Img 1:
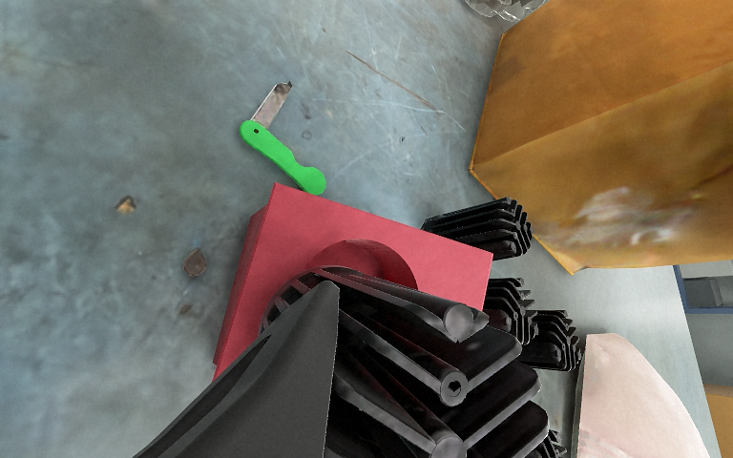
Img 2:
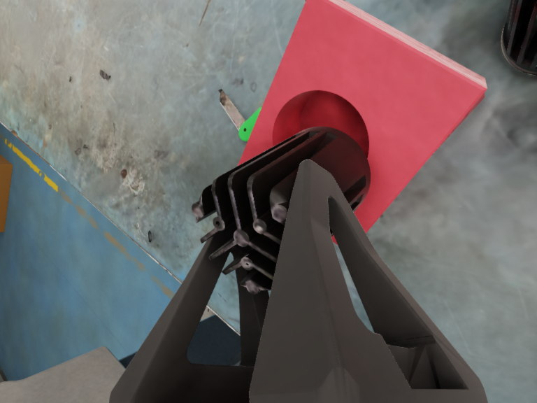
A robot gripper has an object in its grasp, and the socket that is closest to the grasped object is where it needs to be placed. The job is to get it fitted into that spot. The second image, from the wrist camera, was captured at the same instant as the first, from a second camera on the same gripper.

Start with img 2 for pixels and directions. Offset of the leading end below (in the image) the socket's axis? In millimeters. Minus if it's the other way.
14.2
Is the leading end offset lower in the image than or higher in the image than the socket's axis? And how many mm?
14.2 mm lower
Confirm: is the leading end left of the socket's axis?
No
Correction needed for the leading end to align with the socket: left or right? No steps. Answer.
Left
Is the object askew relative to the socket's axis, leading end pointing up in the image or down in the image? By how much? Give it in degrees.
2° down
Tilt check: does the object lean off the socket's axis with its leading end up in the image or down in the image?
Down
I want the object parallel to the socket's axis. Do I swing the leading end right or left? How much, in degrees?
0°
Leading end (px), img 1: (328, 332)
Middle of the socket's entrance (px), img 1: (359, 306)
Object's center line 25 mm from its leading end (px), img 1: (348, 353)
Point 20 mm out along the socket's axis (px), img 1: (376, 316)
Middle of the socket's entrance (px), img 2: (317, 144)
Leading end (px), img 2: (322, 174)
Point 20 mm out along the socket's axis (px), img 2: (300, 154)
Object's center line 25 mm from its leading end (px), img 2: (302, 190)
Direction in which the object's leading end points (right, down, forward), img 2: [0.50, -0.35, 0.79]
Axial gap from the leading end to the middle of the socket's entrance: 4.2 mm
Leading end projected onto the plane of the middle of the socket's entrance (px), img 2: (325, 171)
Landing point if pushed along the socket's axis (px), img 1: (326, 330)
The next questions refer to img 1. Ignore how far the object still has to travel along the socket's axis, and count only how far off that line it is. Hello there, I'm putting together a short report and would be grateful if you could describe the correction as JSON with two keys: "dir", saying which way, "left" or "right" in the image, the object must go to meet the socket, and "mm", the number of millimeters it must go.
{"dir": "right", "mm": 12.9}
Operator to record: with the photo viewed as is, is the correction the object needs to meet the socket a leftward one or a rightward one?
Rightward
